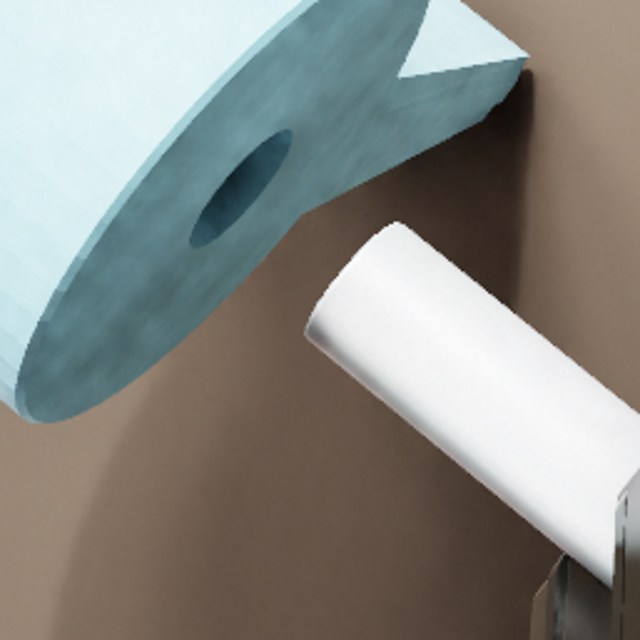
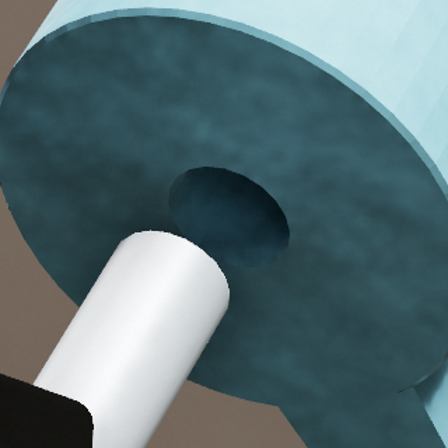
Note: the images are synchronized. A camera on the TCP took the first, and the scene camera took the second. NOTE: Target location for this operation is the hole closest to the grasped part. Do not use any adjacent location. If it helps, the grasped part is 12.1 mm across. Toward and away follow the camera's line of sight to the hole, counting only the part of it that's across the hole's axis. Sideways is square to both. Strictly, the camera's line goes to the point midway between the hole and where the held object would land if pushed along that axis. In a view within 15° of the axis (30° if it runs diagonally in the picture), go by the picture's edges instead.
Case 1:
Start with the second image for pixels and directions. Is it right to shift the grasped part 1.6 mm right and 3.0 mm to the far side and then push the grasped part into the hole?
Yes. It's already straight, so go ahead.
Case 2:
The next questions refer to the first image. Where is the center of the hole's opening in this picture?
(241, 189)
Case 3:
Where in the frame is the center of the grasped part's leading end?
(351, 277)
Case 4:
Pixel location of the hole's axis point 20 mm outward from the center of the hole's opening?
(421, 336)
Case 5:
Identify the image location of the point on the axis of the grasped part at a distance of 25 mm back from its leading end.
(587, 470)
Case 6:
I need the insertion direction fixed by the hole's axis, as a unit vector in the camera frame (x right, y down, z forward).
[-0.78, -0.61, 0.14]
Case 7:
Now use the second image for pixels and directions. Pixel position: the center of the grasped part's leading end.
(172, 276)
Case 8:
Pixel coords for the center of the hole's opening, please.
(228, 217)
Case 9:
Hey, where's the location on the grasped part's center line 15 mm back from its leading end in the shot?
(110, 381)
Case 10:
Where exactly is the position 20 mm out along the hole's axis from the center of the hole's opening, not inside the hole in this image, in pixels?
(147, 352)
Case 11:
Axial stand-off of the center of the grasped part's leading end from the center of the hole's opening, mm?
12.8 mm
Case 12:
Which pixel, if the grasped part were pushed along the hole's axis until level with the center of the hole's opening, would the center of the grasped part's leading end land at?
(224, 191)
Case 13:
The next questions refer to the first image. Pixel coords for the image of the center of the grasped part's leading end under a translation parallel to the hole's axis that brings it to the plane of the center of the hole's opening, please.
(235, 182)
